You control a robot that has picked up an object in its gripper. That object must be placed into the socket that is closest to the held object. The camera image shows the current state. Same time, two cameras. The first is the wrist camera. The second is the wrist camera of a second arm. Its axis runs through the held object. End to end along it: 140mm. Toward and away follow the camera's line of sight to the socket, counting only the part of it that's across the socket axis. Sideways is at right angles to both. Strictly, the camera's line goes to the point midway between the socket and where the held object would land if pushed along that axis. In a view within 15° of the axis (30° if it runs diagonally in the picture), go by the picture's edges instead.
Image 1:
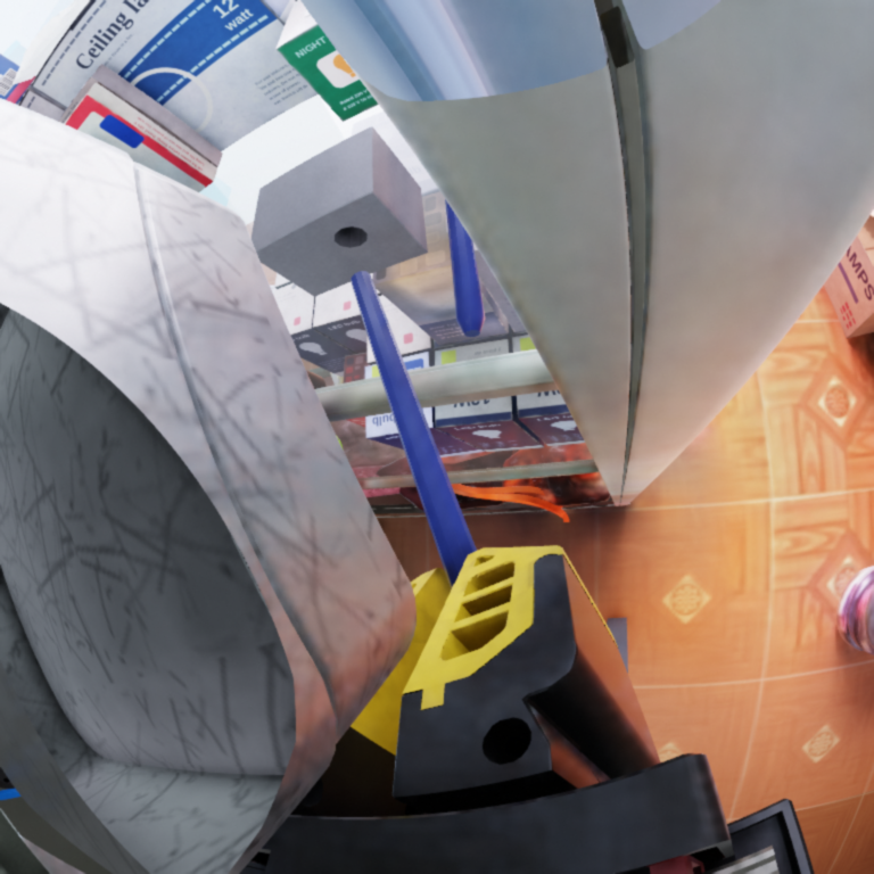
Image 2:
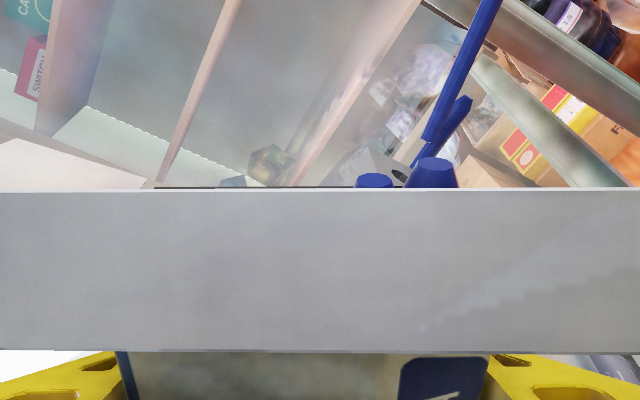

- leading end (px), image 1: (360, 278)
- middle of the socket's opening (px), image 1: (350, 237)
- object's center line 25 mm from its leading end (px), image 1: (376, 325)
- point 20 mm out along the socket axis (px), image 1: (350, 276)
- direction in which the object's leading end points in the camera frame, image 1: [-0.33, -0.86, 0.38]
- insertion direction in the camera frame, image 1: [-0.09, -0.97, 0.22]
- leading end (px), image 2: (427, 141)
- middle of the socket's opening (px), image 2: (402, 177)
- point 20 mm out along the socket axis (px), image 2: (424, 146)
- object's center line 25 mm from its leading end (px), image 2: (448, 94)
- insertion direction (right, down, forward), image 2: [-0.48, 0.76, 0.43]
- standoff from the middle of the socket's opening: 21.7 mm
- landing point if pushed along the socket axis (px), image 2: (403, 175)
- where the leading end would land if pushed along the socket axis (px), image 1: (360, 235)
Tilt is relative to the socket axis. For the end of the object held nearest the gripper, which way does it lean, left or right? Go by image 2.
left
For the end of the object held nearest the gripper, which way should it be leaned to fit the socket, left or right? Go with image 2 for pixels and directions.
right
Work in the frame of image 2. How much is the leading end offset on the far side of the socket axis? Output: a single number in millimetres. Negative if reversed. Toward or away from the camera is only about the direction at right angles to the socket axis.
3.9
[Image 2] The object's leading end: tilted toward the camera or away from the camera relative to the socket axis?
toward
